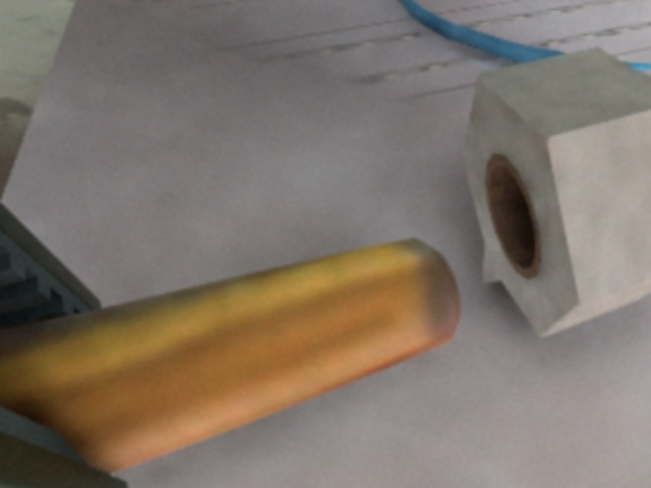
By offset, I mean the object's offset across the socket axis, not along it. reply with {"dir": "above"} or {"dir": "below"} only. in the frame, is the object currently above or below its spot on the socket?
{"dir": "below"}

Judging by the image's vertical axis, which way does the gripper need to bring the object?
Up

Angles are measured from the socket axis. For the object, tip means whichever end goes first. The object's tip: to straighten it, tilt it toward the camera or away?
Toward, by 6°.

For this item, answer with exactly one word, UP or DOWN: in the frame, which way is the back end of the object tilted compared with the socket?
UP

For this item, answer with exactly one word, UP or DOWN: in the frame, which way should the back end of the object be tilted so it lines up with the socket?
DOWN

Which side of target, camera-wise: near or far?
Near.
